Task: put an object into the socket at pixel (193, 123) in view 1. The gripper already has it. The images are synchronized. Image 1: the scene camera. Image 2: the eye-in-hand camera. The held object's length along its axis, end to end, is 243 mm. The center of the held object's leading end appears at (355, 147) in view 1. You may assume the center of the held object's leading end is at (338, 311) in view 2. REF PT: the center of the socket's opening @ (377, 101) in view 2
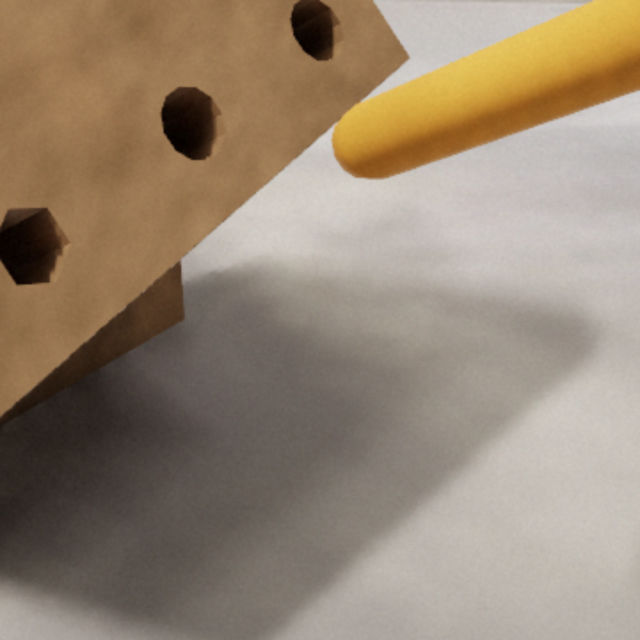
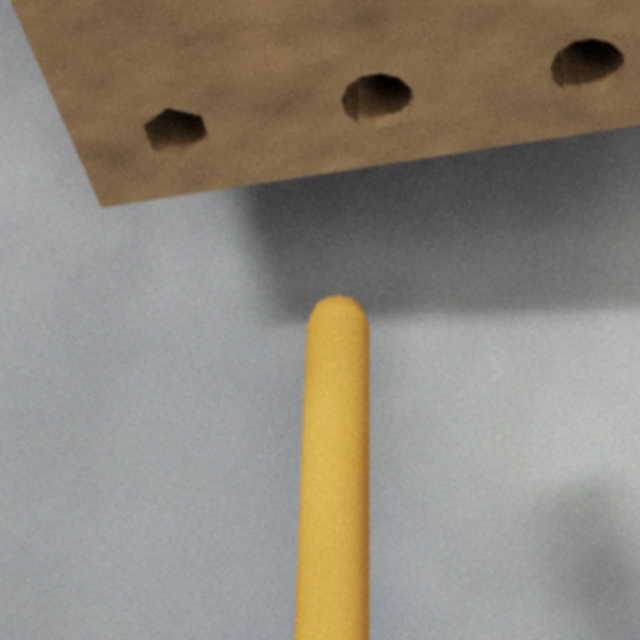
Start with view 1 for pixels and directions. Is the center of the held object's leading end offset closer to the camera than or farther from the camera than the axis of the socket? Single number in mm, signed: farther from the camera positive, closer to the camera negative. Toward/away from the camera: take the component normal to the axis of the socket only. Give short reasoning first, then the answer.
View 1: leading end at (355, 147), socket at (193, 123)
View 2: leading end at (338, 311), socket at (377, 101)
Let g be the gap along the axis, d the offset away from view 1's camera, and s the offset downward in view 1
s ≈ 8.5 mm
In view 1 it looks 11.0 mm out along the axis: 0.64 g + 0.77 d - 0.04 s = 11.0
In view 2 it looks -4.5 mm across the axis (right is positive): 1.0 d + 0.01 s = -4.5
Solving: g = 23.2 mm, d = -4.6 mm
Final answer: -4.6
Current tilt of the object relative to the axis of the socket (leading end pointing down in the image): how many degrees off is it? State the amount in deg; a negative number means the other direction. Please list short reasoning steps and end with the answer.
Leading end at (355, 147)
20 mm back along its center line: (538, 75)
If it were straight, that would be at (536, 68)
The difference has a component of 7.3 px down in the image
At about 13.95 px/mm, that's 7.3 / 13.95 = 0.5 mm
Its rear end leans asin(0.5 / 20) = 1° that way, so its leading end points up in the image
Final answer: -1
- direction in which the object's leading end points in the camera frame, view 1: [-0.60, 0.34, 0.72]
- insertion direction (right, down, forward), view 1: [-0.60, 0.37, 0.71]
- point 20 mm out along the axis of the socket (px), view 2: (379, 231)
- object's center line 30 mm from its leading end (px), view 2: (333, 553)
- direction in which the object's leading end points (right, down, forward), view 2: [0.03, -0.77, 0.64]
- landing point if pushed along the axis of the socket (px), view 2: (339, 158)
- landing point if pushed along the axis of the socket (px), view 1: (198, 216)
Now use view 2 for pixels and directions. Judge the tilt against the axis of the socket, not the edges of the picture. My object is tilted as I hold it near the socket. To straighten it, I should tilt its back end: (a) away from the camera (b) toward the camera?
b
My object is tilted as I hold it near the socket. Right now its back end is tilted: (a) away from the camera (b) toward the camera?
a
